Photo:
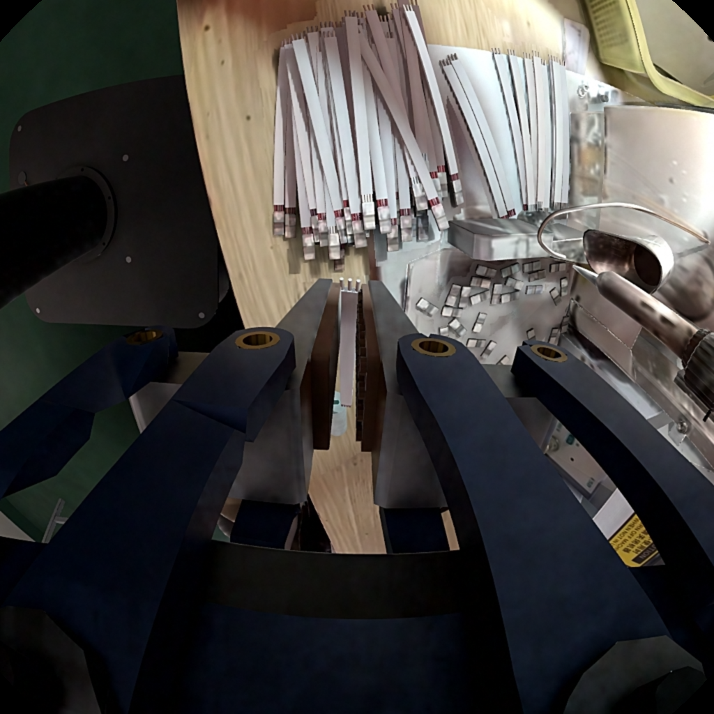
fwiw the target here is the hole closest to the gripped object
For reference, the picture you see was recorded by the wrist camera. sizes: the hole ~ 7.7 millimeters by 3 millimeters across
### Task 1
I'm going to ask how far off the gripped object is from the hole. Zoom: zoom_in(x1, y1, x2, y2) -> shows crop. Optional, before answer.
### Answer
zoom_in(300, 350, 400, 450)
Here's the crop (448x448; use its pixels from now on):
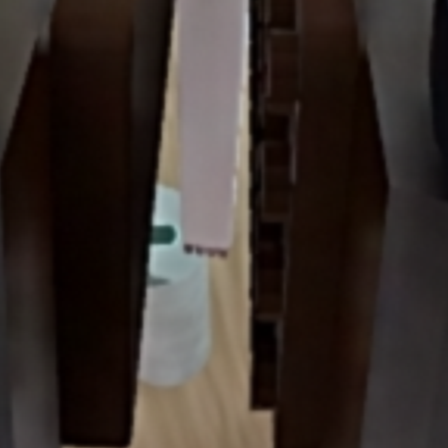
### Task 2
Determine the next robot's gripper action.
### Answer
Swing the gripped object's rear end 2° away from the camera, pivoting on its leading end. Roll it 10° counterclockwise, as seen from its rear end. Move the gripped object 7.4 mm left and 10.1 mm away from the camera. Then slide it straight in.
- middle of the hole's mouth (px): (150,235)
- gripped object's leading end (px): (205,251)
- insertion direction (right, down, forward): [-0.02, 0.49, 0.87]
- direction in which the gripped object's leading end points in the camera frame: [-0.04, 0.45, 0.89]
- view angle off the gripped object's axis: 19°
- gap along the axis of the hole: 17.8 mm
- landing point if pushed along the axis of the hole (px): (207,296)
